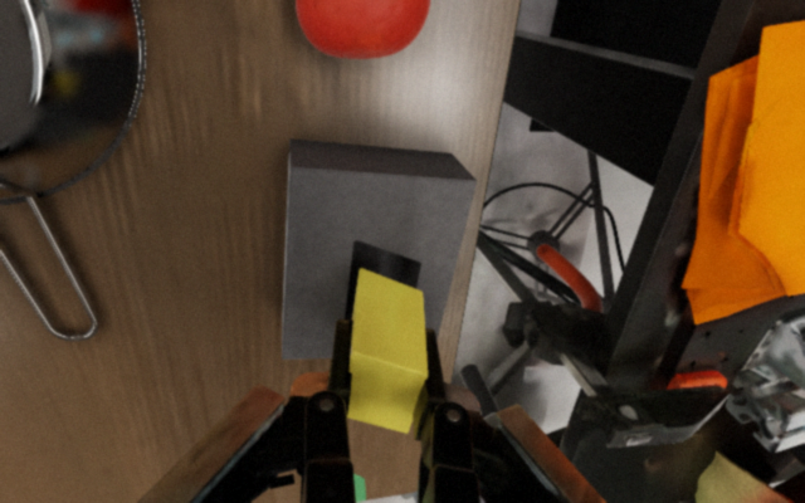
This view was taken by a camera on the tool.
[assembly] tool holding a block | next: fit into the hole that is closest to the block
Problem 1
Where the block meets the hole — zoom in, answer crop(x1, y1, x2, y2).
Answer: crop(220, 170, 490, 440)
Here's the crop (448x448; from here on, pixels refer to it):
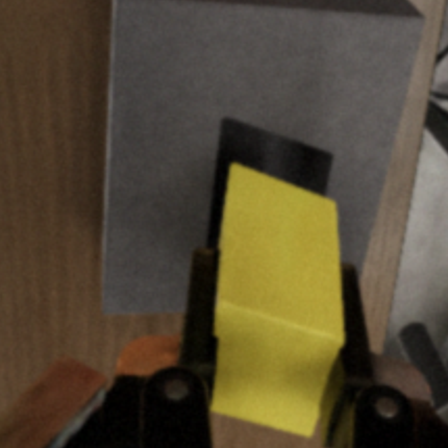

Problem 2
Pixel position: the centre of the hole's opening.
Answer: (268, 205)

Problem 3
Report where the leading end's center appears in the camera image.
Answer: (273, 236)

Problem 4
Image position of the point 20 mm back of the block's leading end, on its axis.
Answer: (271, 300)

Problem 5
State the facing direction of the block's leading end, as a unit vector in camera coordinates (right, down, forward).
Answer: [-0.01, -0.65, 0.76]

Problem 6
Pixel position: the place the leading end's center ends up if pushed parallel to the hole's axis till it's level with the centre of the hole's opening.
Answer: (268, 221)

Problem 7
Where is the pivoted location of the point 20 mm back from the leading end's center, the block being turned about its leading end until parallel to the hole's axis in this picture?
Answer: (288, 289)

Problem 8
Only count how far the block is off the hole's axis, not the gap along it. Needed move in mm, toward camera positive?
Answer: 5.1 mm

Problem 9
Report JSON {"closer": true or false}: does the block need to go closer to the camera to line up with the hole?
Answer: {"closer": true}

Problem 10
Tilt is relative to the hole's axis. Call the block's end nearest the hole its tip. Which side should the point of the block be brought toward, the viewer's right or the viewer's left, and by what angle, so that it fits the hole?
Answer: The viewer's left, 13°

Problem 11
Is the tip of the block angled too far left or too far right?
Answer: Too far right

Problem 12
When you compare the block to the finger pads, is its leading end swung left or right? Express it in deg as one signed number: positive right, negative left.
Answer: 0

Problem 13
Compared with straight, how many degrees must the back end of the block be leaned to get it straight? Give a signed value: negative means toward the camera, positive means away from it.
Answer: -7°
